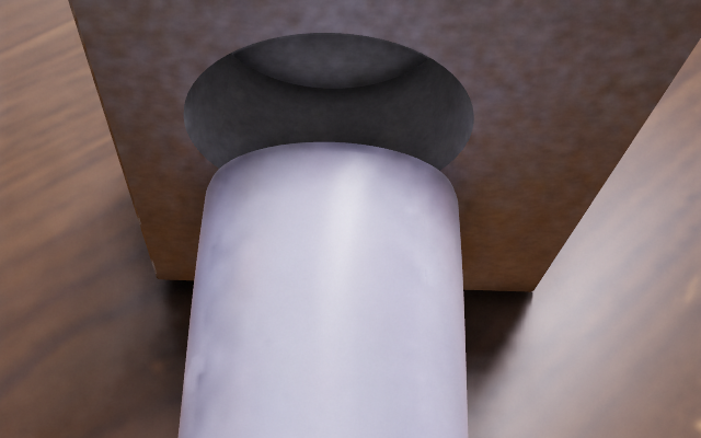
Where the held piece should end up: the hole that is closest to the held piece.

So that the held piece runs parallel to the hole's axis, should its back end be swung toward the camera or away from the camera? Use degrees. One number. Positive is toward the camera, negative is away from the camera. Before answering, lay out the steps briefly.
Leading end at [332, 193]
30 mm back along its center line: [325, 409]
If it were straight, that would be at [330, 401]
The difference has a component of 10.2 px away from the camera
At about 2.64 px/mm, that's 10.2 / 2.64 = 3.9 mm
Its back end leans asin(3.9 / 30) = 7° that way, so its leading end points toward the camera
=> 7
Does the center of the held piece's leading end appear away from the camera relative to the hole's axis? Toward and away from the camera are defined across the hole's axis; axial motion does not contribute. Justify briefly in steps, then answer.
Leading end at [332, 193], hole at [329, 128]
Gap along the axis ≈ 3.0 mm
Pushed straight in, it lands at [332, 176]
Its miss has a component of 48.3 px away from the camera
Scale that way ≈ 4.52 px/mm
Offset = 48.3 / 4.52 = 10.7 mm
=> yes
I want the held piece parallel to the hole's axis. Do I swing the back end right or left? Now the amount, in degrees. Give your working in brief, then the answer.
Leading end at [332, 193]
30 mm back along its center line: [325, 409]
If it were straight, that would be at [330, 401]
The difference has a component of 5.1 px left
At about 8.28 px/mm, that's 5.1 / 8.28 = 0.6 mm
Its back end leans asin(0.6 / 30) = 1° that way, so its leading end points right
=> right, 1 degree
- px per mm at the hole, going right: 7.6
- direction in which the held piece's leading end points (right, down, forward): [0.02, -0.90, 0.43]
